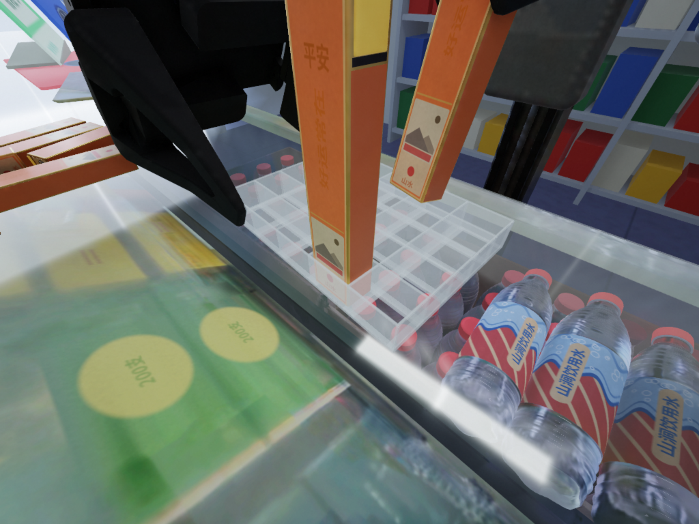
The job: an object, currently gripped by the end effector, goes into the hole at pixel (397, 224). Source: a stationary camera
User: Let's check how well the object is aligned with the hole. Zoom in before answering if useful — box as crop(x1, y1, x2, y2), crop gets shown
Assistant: crop(240, 10, 570, 340)
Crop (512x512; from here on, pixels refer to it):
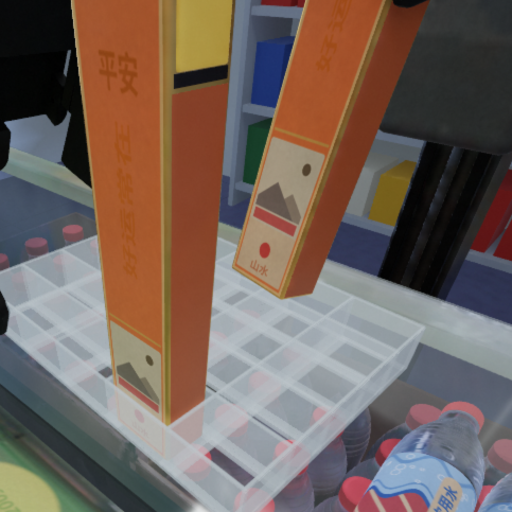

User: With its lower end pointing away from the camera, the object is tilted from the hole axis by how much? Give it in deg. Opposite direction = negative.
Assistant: -8.9

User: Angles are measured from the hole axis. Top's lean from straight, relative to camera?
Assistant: 8.9° away from the camera.

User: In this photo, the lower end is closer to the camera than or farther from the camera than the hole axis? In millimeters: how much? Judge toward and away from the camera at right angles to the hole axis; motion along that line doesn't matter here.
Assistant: farther, 7.9 mm

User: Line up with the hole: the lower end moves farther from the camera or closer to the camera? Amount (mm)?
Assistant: closer, 7.9 mm

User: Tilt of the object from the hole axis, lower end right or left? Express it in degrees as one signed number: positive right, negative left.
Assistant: -9.0

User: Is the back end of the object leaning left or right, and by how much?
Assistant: Right, 9.0°

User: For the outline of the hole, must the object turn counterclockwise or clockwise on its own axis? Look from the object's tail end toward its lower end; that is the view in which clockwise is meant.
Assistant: counterclockwise

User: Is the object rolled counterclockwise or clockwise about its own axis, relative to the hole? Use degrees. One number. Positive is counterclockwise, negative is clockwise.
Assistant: -9.1
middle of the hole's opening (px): (243, 333)
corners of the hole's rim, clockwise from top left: (197, 328), (232, 307), (291, 338), (256, 363)
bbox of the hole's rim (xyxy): [197, 307, 291, 363]
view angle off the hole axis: 54.0°
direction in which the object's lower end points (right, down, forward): [-0.18, 0.79, 0.59]
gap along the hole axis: 10.1 mm
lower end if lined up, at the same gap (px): (248, 297)
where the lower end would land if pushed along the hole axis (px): (264, 317)
